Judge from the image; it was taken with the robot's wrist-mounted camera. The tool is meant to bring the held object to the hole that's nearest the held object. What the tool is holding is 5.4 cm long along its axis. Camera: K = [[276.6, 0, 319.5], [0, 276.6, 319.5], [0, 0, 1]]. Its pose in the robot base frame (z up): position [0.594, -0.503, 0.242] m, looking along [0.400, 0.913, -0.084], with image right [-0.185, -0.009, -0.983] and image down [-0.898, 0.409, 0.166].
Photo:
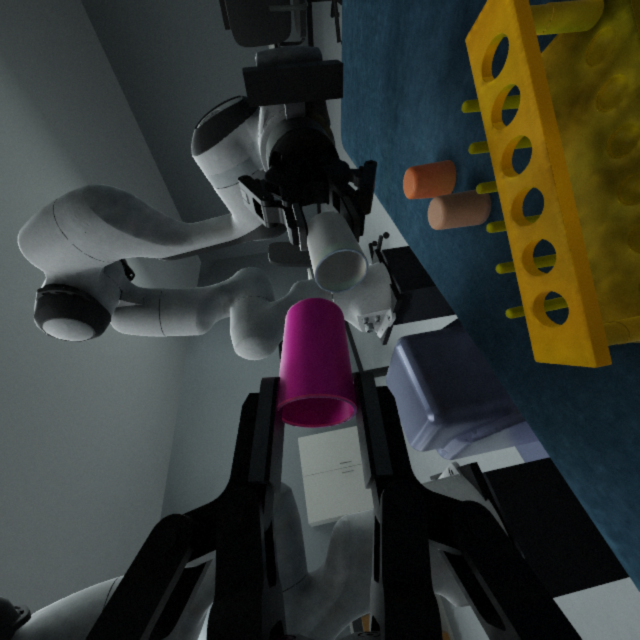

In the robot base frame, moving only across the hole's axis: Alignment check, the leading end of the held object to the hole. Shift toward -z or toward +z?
-z

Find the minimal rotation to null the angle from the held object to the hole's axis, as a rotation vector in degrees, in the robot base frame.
[2, -8, 1]

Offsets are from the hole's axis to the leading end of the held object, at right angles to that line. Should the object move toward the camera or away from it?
away

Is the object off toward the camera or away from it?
toward

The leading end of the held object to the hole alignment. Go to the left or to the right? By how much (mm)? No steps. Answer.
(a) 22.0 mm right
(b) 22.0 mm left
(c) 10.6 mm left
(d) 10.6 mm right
a

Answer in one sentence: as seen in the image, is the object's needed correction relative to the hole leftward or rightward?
Its needed correction is rightward.

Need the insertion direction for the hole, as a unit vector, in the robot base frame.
[0.96, 0.29, 0.01]

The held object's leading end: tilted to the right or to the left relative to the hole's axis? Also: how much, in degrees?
9° right

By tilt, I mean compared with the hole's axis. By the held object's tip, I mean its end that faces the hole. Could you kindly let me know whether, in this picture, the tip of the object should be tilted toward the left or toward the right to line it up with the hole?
The tip should be tilted toward the left.

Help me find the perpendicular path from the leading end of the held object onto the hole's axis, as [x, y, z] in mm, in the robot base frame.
[-2.8, 9.9, -24.6]
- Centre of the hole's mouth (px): (341, 272)
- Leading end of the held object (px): (314, 314)
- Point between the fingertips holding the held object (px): (318, 398)
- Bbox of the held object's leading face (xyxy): [288, 295, 340, 330]
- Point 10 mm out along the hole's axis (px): (345, 282)
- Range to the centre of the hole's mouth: 18.3 cm
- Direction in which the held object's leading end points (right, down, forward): [-0.04, -0.77, 0.64]
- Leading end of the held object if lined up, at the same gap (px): (359, 318)
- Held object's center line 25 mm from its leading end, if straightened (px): (324, 353)
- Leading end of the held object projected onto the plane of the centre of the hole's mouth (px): (303, 265)
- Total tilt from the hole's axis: 9°
